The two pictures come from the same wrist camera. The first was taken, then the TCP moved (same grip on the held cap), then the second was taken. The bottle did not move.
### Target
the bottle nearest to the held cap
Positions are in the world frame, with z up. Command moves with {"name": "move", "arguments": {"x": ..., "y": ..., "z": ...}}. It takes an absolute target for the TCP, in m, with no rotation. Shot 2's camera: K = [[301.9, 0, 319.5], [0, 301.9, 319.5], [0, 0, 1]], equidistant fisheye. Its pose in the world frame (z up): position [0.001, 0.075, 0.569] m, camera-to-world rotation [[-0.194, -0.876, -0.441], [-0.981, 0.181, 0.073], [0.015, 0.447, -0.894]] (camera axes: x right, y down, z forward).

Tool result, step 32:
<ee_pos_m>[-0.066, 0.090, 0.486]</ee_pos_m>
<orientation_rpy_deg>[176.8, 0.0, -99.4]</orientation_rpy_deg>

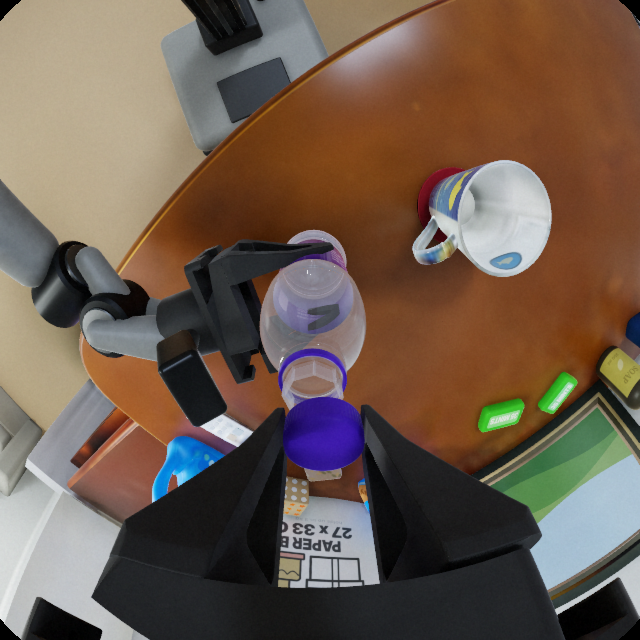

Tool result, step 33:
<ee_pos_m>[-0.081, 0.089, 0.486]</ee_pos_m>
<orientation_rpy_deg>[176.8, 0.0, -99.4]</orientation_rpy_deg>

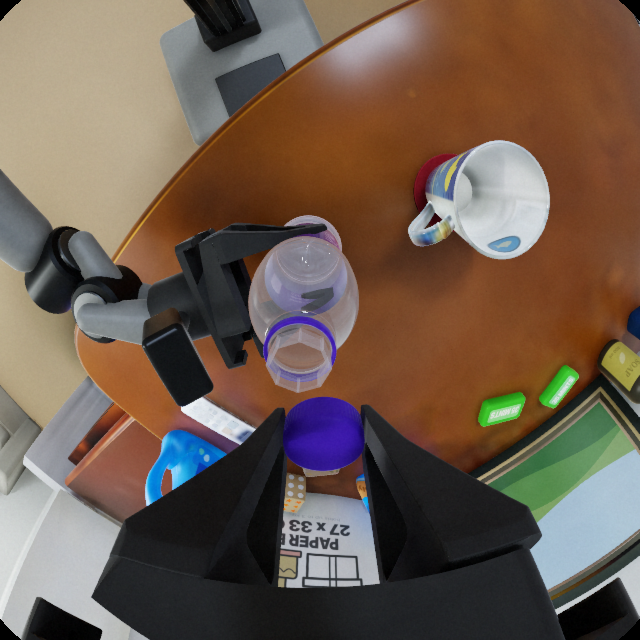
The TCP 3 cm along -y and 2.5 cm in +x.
{"name": "move", "arguments": {"x": -0.056, "y": 0.059, "z": 0.486}}

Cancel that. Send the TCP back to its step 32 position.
{"name": "move", "arguments": {"x": -0.066, "y": 0.090, "z": 0.486}}

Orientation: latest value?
[176.8, 0.0, -99.4]
